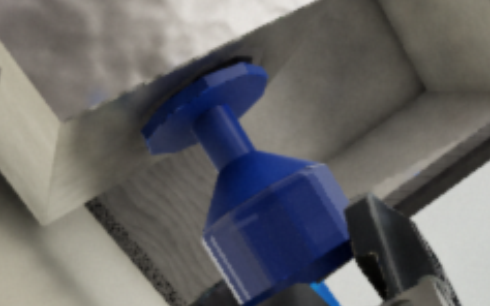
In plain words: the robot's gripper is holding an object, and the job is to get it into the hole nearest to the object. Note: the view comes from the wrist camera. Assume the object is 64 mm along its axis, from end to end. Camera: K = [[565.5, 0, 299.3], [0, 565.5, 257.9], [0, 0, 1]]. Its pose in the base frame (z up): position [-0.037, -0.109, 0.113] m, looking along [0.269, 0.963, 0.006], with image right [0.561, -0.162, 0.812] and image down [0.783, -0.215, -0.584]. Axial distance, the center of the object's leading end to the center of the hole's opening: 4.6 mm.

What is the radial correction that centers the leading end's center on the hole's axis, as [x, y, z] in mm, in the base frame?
[1.6, 8.5, 0.1]
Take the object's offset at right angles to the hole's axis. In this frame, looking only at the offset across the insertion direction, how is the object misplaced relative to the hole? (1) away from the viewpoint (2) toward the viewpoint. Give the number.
2
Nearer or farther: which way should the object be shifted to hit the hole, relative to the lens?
Farther
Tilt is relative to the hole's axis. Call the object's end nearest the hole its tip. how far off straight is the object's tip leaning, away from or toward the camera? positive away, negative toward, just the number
+5°
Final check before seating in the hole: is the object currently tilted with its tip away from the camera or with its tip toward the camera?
It is tilted with its tip 5° away from the camera.
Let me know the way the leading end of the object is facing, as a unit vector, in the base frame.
[-0.96, 0.27, 0.07]
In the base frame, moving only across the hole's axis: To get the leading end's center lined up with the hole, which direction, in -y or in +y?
+y
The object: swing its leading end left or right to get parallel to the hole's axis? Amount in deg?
Left, 4 degrees
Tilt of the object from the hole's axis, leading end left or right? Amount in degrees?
Right, 4 degrees
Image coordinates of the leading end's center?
(202,105)
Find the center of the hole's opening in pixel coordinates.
(197,99)
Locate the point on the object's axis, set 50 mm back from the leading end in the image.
(286,242)
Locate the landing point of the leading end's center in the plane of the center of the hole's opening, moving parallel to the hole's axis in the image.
(193,93)
